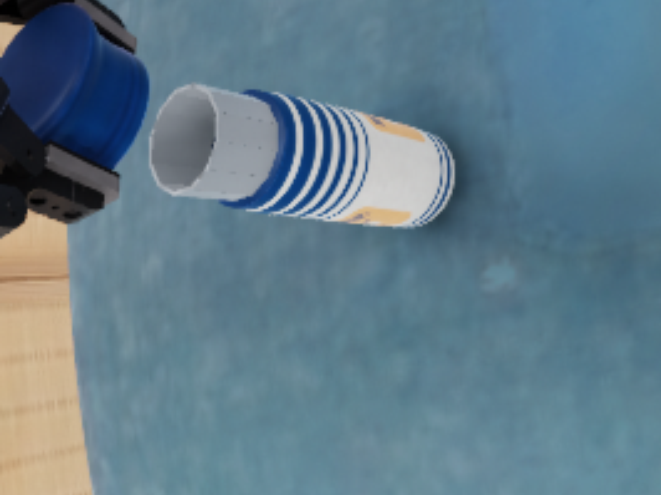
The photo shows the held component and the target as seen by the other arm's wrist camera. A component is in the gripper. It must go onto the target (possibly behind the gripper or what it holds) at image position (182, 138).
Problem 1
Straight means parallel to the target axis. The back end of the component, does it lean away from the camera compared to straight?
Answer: No
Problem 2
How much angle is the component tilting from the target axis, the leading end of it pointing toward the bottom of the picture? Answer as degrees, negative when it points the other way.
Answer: 16
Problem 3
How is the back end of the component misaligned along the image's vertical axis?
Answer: Tilted up
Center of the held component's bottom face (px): [99, 118]
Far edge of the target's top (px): [150, 133]
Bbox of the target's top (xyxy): [149, 83, 218, 195]
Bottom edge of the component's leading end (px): [73, 186]
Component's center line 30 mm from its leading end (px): [45, 83]
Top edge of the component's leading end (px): [127, 53]
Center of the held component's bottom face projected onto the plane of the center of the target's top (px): [178, 131]
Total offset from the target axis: 0.41 cm
